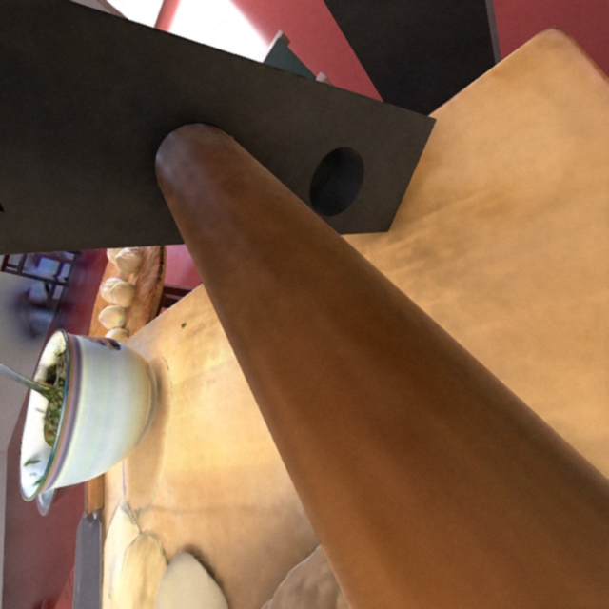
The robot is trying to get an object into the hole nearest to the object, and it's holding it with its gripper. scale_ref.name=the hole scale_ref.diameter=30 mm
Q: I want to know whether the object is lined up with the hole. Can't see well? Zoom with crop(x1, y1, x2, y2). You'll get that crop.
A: crop(70, 20, 430, 380)
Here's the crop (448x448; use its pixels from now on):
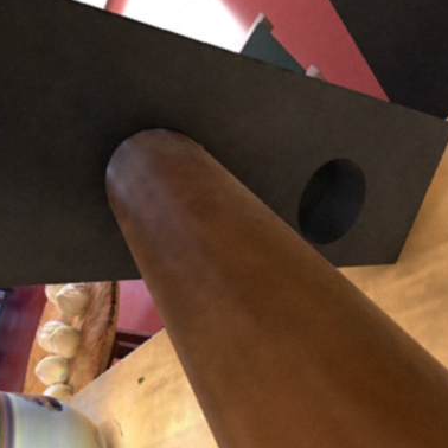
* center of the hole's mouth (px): (167, 192)
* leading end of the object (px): (164, 189)
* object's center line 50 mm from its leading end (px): (244, 298)
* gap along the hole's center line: 3.3 mm
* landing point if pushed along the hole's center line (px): (160, 185)
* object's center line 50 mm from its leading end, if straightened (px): (257, 283)

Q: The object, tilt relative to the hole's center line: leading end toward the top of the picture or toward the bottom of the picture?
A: up

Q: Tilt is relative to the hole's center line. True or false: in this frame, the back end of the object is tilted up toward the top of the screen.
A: False

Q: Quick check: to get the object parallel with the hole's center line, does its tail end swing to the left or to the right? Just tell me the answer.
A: right

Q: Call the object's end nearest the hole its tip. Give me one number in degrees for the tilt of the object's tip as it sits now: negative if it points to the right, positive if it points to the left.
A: -3°

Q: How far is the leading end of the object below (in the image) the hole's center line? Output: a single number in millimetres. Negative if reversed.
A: -2.1
